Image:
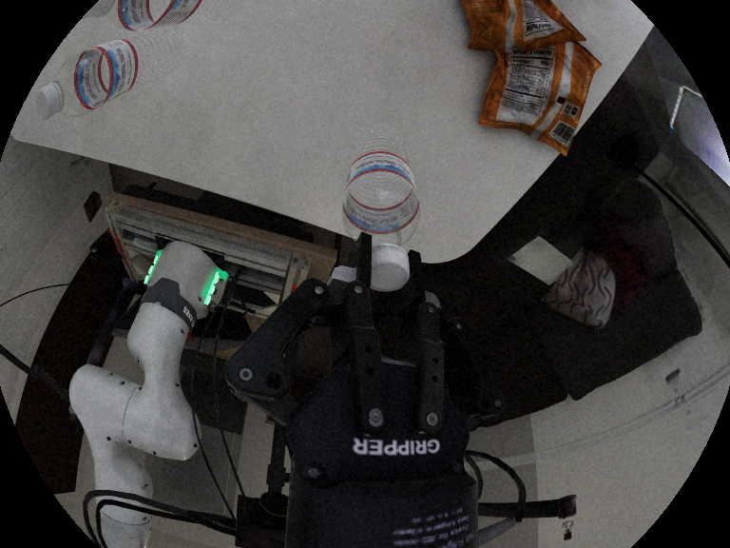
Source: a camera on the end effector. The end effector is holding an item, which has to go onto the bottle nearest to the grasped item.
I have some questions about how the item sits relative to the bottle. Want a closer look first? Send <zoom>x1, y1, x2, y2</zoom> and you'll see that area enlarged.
<zoom>330, 170, 450, 290</zoom>
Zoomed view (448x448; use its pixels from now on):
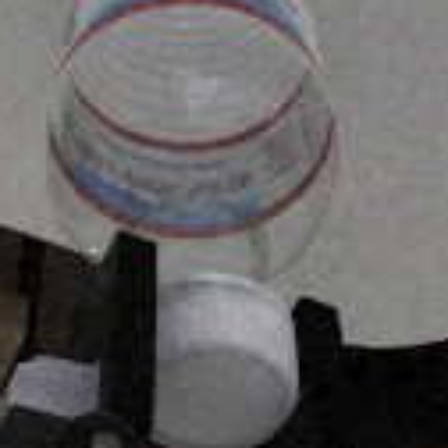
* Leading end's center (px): (207, 334)
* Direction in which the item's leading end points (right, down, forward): [0.04, -0.75, 0.66]
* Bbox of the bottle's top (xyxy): [113, 198, 269, 313]
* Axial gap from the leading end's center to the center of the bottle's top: 26 mm
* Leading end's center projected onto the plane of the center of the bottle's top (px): (204, 230)
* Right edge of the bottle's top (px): (270, 257)
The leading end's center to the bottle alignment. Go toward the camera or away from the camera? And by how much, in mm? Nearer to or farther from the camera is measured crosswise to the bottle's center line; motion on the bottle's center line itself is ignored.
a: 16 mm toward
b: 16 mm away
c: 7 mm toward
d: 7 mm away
d
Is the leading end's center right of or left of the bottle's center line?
Right
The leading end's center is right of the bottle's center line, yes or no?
Yes
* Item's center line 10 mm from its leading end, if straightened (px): (208, 380)
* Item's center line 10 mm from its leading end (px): (208, 380)
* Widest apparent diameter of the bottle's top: 156 px
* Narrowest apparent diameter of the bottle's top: 115 px
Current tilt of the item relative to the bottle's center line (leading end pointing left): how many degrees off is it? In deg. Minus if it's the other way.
0
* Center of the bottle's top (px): (191, 259)
